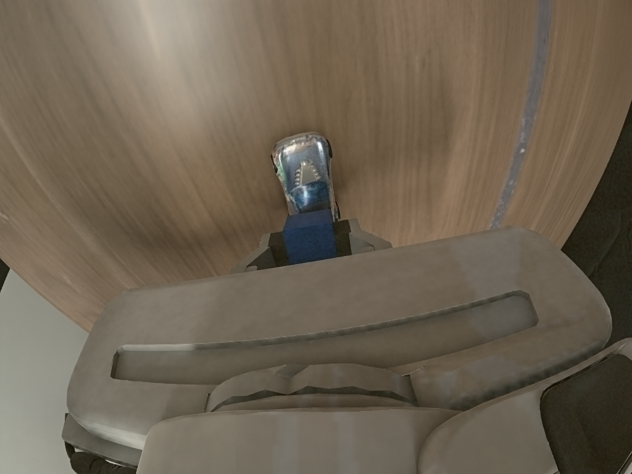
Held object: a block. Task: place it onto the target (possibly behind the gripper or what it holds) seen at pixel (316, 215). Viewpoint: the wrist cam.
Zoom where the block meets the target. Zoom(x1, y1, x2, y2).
zoom(230, 160, 360, 290)
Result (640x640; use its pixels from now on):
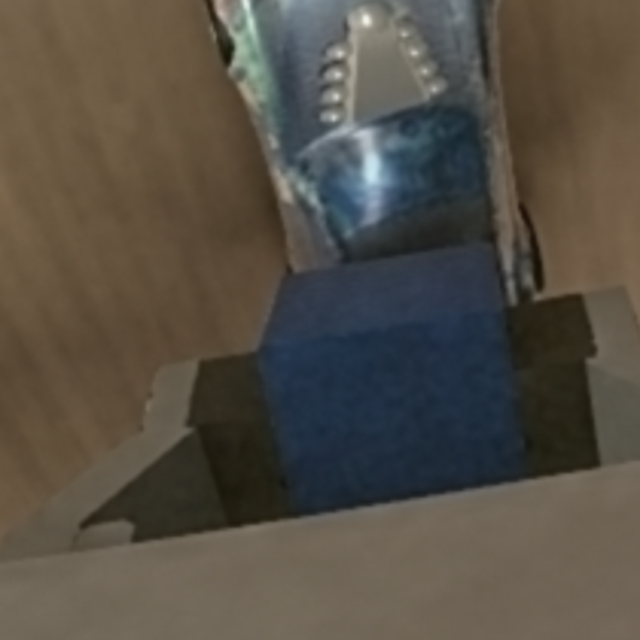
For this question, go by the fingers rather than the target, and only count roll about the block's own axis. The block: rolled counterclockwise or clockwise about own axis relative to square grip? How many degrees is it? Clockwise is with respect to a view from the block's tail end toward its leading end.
Clockwise, 1°
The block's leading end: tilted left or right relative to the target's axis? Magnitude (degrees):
Right, 7°
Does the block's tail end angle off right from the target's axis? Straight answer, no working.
No
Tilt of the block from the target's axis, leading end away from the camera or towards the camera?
Away
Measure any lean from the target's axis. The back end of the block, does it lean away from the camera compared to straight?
No
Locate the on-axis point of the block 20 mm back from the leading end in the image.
(400, 423)
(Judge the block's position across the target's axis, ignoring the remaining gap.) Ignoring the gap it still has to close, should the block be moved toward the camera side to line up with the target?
Yes
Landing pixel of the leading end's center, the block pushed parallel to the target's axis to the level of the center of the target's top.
(384, 302)
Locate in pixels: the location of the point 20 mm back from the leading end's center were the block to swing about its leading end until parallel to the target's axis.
(449, 480)
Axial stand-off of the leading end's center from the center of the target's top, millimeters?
10 mm
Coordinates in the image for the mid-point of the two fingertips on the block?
(403, 372)
